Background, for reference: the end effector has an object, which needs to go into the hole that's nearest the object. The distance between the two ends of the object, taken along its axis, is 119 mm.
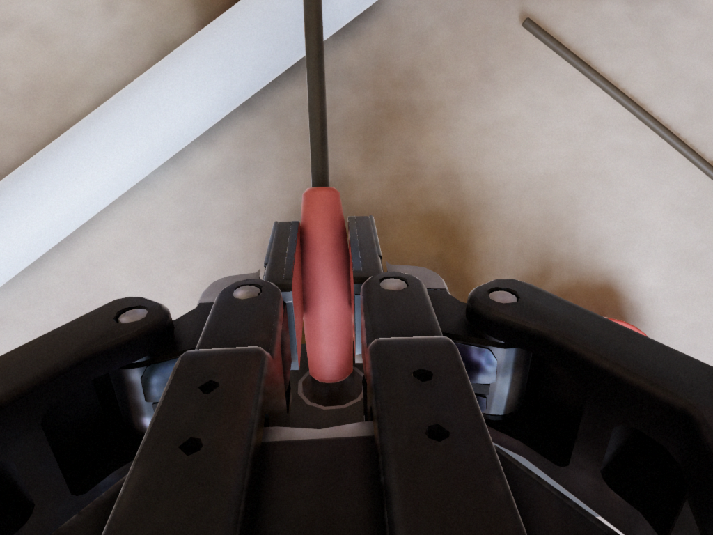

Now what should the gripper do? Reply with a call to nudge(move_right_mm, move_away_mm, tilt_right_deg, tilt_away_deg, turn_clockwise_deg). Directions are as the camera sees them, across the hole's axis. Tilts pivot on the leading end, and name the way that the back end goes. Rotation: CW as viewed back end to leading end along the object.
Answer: nudge(0.4, 0.6, 0, -20, 0)
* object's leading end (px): [331, 378]
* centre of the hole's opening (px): [333, 384]
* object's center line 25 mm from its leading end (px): [326, 287]
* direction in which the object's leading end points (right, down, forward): [0.04, 0.99, 0.09]
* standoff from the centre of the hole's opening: 2.8 mm
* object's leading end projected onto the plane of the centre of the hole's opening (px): [331, 386]
